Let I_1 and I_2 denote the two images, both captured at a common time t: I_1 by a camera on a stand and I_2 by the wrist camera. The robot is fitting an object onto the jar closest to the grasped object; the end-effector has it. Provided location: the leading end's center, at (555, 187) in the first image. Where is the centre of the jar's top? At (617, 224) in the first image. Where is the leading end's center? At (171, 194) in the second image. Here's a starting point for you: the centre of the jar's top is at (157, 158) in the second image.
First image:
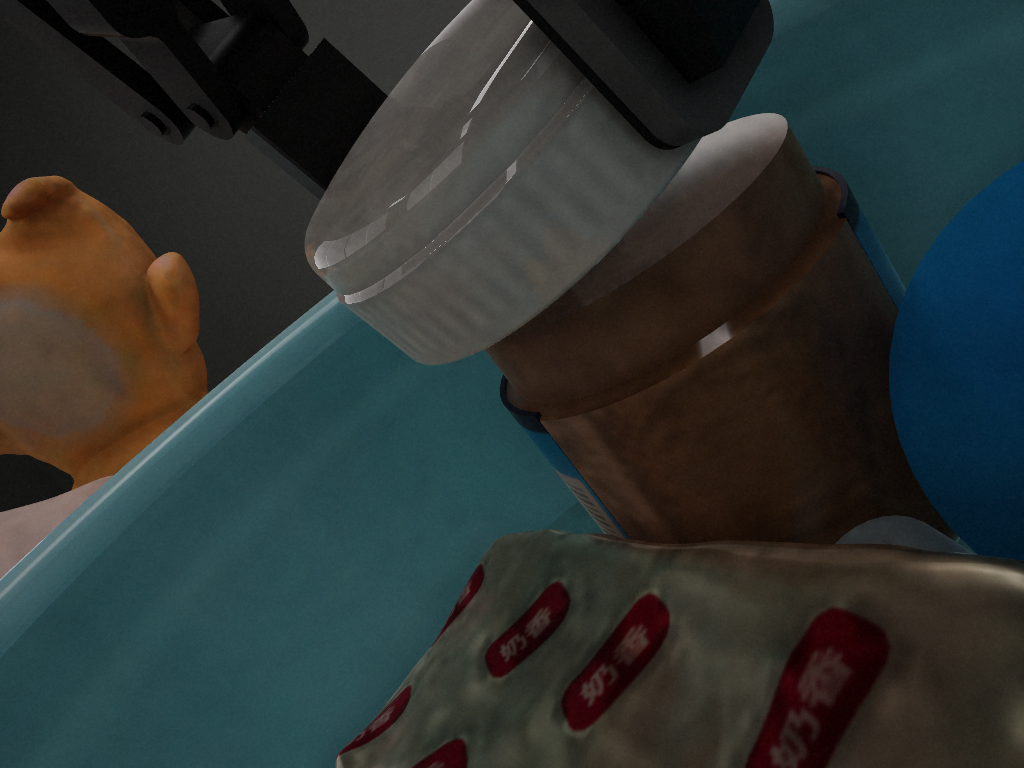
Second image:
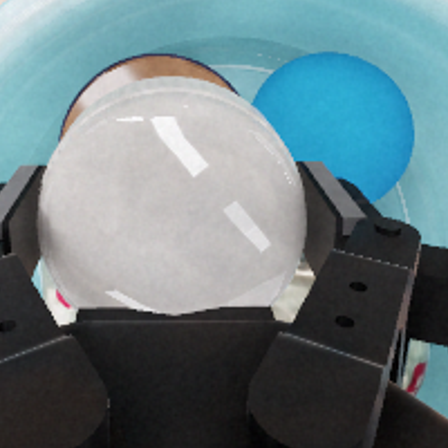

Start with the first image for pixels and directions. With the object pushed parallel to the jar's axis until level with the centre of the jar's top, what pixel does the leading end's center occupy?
(599, 252)
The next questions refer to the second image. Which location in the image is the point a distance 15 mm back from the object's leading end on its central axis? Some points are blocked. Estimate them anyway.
(171, 218)
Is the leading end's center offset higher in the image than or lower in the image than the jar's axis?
lower
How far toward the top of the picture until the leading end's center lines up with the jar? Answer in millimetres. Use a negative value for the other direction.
+9.1
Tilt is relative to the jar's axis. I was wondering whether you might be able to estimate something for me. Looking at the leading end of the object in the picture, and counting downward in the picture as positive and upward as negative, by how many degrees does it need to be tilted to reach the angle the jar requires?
+13°
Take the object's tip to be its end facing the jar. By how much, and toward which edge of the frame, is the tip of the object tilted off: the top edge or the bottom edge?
13° toward the top edge
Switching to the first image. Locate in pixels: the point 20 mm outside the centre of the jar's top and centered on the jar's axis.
(550, 124)
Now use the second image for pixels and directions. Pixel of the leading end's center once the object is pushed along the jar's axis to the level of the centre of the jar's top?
(170, 187)
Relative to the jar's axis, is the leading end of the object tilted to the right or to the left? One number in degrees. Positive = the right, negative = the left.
0
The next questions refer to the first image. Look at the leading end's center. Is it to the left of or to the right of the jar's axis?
left
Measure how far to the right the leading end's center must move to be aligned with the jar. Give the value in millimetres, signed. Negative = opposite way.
+4.8
